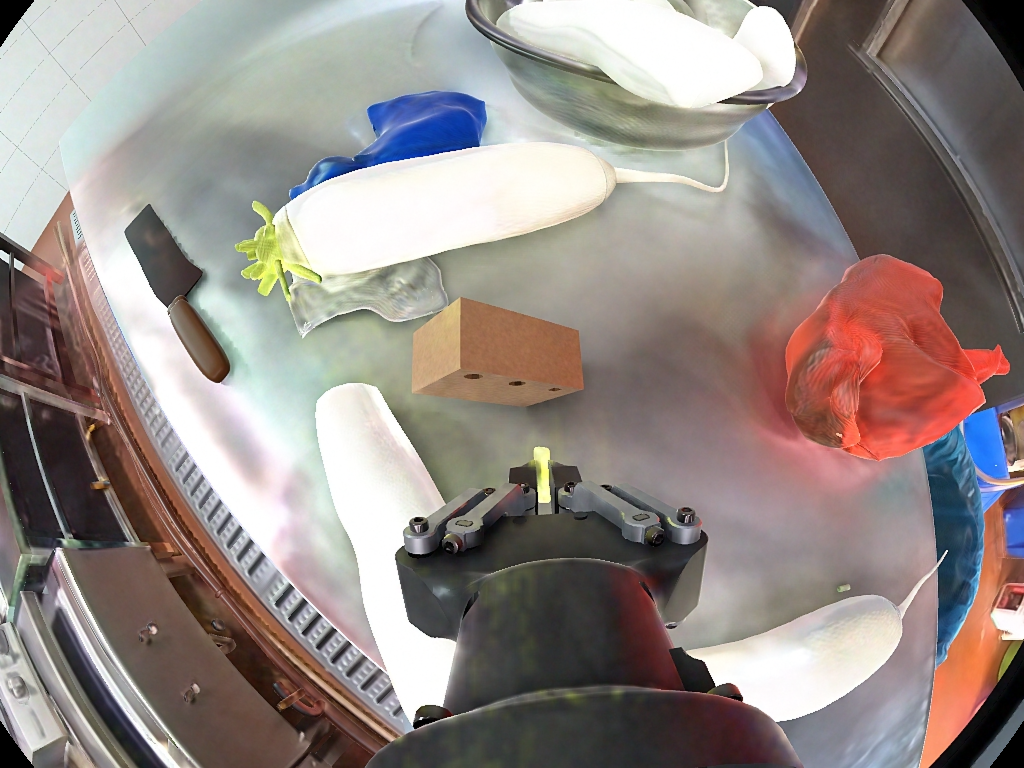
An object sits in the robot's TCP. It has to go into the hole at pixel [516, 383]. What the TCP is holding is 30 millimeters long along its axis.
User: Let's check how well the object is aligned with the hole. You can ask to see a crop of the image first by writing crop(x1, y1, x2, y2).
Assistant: crop(480, 340, 640, 500)
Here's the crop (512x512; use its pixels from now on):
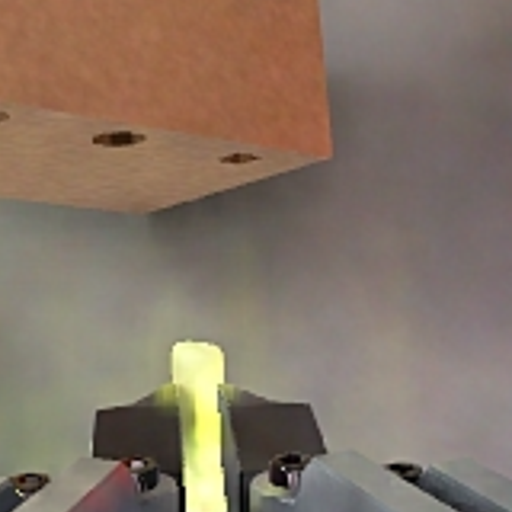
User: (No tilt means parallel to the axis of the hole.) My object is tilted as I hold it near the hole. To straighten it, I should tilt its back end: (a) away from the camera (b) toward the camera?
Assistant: b
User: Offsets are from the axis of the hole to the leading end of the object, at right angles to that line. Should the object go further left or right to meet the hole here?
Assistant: left
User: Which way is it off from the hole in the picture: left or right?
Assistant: Right
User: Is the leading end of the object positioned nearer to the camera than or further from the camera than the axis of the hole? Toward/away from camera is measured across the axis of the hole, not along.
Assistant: Further
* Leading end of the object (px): x=195, y=343
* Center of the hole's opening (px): x=118, y=139
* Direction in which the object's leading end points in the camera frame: [-0.04, -1.00, 0.06]
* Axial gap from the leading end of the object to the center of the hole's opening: 32.1 mm
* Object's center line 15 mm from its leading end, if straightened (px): x=199, y=432
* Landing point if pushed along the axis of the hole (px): x=185, y=157
